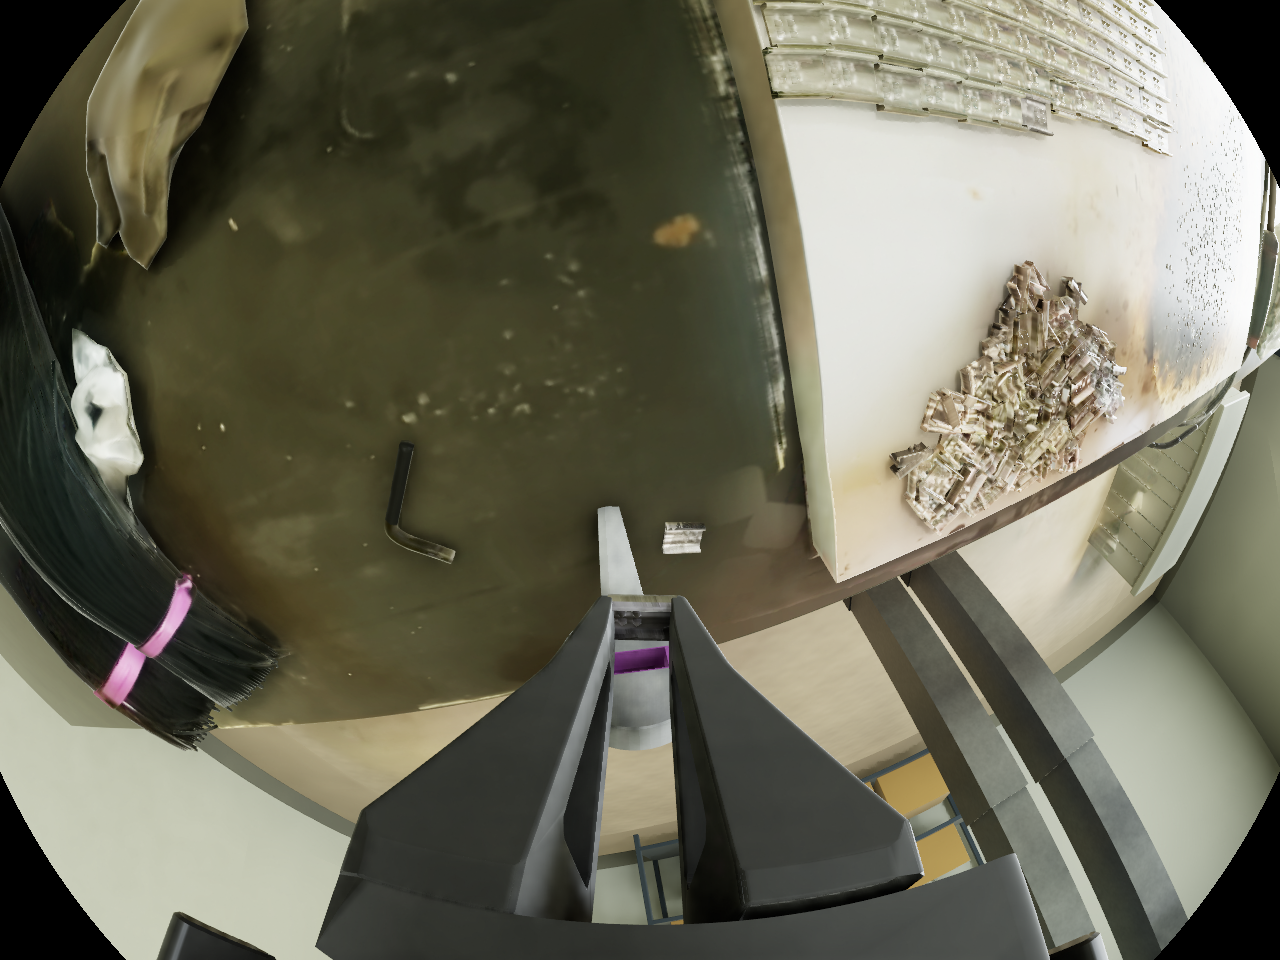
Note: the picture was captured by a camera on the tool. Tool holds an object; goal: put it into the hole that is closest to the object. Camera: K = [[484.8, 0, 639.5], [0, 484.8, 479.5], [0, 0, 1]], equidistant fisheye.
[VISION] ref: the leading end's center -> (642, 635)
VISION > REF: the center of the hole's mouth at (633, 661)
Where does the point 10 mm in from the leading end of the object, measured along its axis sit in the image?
(642, 610)

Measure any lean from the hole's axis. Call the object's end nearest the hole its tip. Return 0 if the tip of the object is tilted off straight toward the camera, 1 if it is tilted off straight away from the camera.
1

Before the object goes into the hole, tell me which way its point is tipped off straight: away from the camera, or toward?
Away

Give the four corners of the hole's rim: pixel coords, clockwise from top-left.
(597, 655), (664, 647), (669, 666), (600, 675)

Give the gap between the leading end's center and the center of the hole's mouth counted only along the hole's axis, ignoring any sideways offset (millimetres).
12 mm

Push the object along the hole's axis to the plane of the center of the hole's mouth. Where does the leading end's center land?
(643, 663)

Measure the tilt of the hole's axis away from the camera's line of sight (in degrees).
35.5 deg

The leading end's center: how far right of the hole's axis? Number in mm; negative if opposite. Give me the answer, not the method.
3

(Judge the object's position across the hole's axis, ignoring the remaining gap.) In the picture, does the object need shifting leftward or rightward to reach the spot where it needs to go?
It needs shifting leftward.

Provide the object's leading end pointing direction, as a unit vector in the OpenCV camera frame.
[0.01, 0.79, 0.61]

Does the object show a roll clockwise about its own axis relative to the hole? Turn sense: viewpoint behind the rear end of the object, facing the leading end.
Yes

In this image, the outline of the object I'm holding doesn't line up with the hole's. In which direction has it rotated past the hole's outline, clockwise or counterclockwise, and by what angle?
Clockwise, 10.3°.

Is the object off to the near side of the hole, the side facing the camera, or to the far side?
near

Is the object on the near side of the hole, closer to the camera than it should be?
Yes

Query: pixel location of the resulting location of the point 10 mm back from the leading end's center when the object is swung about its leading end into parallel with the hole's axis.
(641, 607)

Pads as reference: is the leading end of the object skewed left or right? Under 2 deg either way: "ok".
ok
